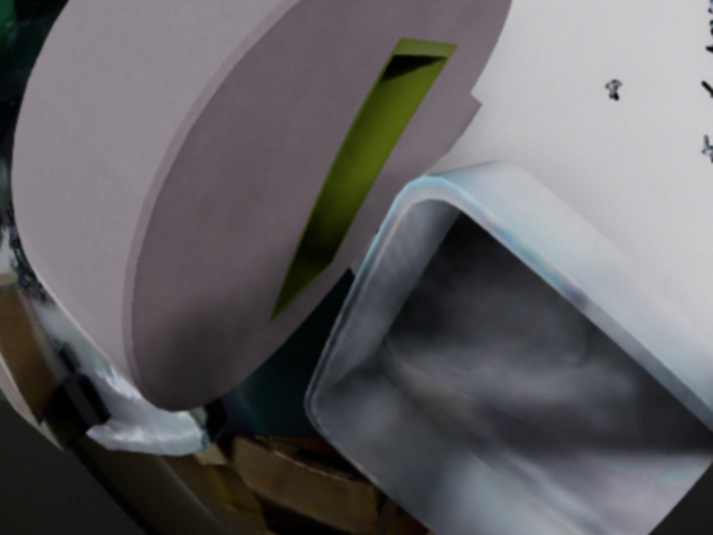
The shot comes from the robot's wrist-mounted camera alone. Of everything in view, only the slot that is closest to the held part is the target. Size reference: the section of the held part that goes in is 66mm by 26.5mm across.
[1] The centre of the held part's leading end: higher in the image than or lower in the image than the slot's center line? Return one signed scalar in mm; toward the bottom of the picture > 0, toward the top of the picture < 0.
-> 13.8
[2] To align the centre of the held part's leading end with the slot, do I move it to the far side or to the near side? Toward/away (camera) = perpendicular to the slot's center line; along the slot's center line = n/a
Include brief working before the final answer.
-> Leading end at (380, 290), slot at (350, 185)
Gap along the axis ≈ 21.1 mm
Pushed straight in, it lands at (299, 229)
Its miss has a component of 16.0 px to the near side
Scale that way ≈ 1.4 px/mm
Offset = 16.0 / 1.4 = 11.4 mm
Answer: far side
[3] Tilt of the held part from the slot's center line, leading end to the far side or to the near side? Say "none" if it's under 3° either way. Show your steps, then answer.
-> If it were straight, the held part would be seen about 84° from end-on
It's seen about 74° from end-on
Its rear end leans 84 - 74 = 10° to the near side, so its leading end points to the far side
Answer: far side
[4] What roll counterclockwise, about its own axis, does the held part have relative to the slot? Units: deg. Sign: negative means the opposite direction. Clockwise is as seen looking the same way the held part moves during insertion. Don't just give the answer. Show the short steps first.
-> Across its leading end, its midline runs from (336, 377) to (454, 162)
Matched to the slot, that would run from (336, 377) to (455, 162)
So it's rolled about 0°
Answer: 0
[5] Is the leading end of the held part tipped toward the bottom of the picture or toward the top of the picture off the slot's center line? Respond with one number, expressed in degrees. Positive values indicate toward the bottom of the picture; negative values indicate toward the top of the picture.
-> -5
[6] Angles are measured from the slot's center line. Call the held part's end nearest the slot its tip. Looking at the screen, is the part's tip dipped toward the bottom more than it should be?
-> No
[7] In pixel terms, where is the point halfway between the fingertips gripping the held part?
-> (669, 494)
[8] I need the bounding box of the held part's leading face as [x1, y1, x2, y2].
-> [300, 156, 487, 406]
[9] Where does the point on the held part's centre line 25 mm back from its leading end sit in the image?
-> (477, 375)
